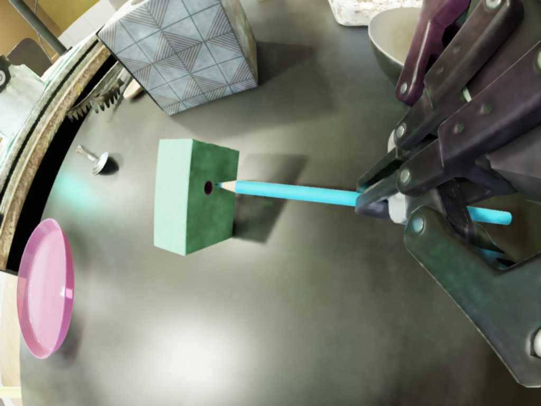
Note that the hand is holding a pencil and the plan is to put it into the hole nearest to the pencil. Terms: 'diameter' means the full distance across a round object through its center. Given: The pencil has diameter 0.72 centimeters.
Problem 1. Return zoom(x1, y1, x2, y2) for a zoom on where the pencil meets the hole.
zoom(180, 140, 280, 240)
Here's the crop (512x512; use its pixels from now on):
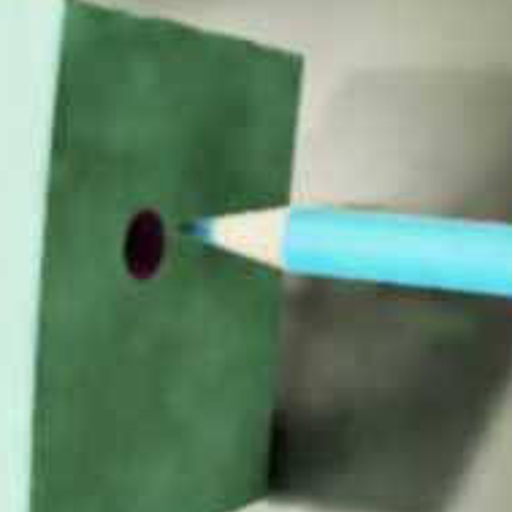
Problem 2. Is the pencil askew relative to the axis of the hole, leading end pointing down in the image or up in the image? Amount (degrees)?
Down, 1°
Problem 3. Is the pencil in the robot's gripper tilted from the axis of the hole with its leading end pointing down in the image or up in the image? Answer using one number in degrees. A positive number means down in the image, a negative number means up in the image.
1
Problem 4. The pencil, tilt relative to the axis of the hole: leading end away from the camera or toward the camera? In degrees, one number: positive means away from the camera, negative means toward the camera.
-4
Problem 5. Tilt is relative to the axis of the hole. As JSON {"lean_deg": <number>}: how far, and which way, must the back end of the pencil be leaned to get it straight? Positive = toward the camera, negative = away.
{"lean_deg": 4}
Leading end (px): (179, 227)
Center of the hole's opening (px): (144, 244)
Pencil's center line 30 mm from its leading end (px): (429, 252)
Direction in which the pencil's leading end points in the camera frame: [-0.96, -0.11, 0.27]
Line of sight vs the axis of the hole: 55°
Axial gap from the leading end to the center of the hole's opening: 0.41 cm
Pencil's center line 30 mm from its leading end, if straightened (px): (421, 256)
